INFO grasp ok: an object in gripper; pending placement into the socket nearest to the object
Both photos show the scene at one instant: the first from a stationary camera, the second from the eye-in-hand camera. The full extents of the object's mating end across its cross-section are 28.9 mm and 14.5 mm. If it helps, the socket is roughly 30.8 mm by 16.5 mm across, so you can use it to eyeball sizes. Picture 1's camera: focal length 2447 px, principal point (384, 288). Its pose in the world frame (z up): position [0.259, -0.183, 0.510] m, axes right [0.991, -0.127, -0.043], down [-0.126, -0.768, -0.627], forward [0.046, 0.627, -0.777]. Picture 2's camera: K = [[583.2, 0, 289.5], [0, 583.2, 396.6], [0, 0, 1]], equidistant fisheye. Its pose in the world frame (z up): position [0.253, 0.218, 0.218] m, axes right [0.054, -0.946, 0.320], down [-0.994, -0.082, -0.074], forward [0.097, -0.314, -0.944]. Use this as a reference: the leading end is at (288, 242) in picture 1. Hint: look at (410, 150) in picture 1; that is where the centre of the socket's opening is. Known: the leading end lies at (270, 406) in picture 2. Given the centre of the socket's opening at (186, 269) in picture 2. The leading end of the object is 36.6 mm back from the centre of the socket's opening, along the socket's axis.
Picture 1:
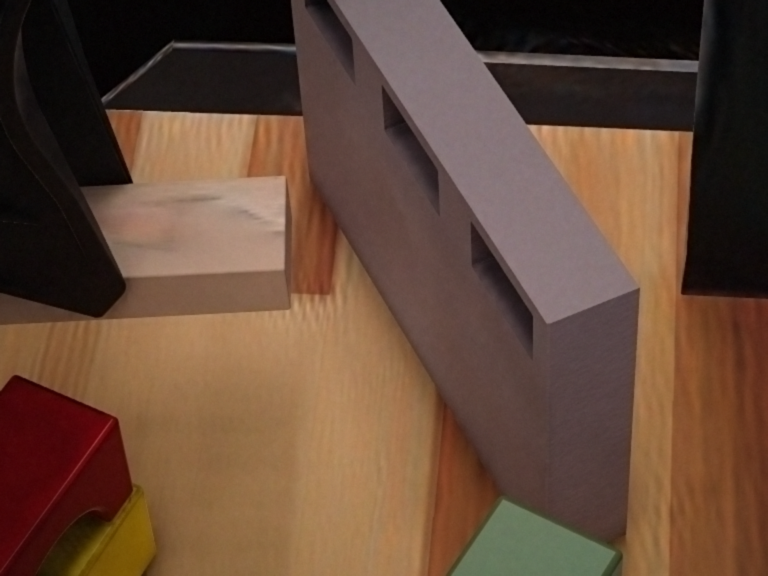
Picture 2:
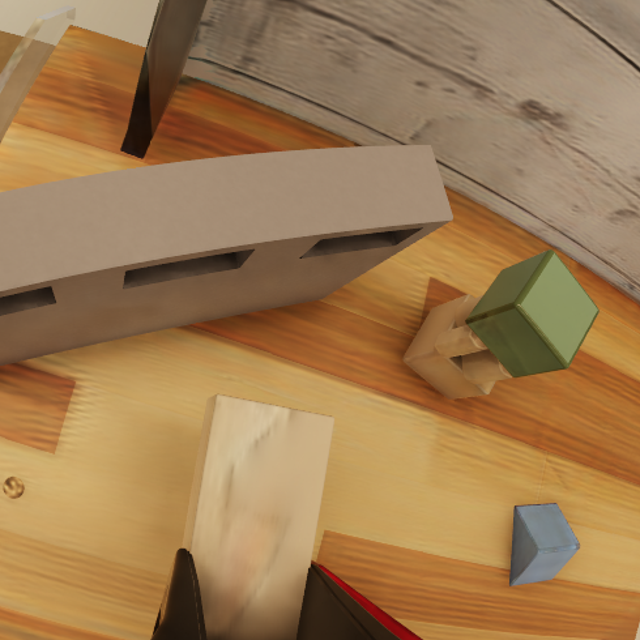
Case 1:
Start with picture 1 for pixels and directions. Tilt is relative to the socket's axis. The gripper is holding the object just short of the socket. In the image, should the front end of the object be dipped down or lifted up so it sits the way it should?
up
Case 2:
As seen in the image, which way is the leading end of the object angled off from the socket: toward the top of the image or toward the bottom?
bottom
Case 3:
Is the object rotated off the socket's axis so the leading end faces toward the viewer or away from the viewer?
toward
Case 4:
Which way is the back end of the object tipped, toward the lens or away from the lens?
Away from the lens
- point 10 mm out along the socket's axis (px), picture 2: (195, 308)
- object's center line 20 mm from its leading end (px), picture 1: (201, 246)
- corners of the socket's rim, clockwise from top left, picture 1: (381, 83), (438, 170), (440, 217), (384, 131)
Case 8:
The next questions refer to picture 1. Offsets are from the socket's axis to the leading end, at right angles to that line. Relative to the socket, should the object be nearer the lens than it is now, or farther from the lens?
Farther
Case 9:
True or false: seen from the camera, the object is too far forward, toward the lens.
True
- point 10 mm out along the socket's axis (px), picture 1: (371, 164)
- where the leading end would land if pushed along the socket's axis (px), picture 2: (235, 261)
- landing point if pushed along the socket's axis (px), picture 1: (433, 187)
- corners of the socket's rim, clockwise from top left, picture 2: (125, 270), (256, 248), (239, 268), (122, 289)
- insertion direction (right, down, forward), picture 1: [0.91, -0.35, 0.23]
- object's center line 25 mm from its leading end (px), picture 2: (252, 508)
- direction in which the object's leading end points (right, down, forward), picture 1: [1.00, -0.05, -0.04]
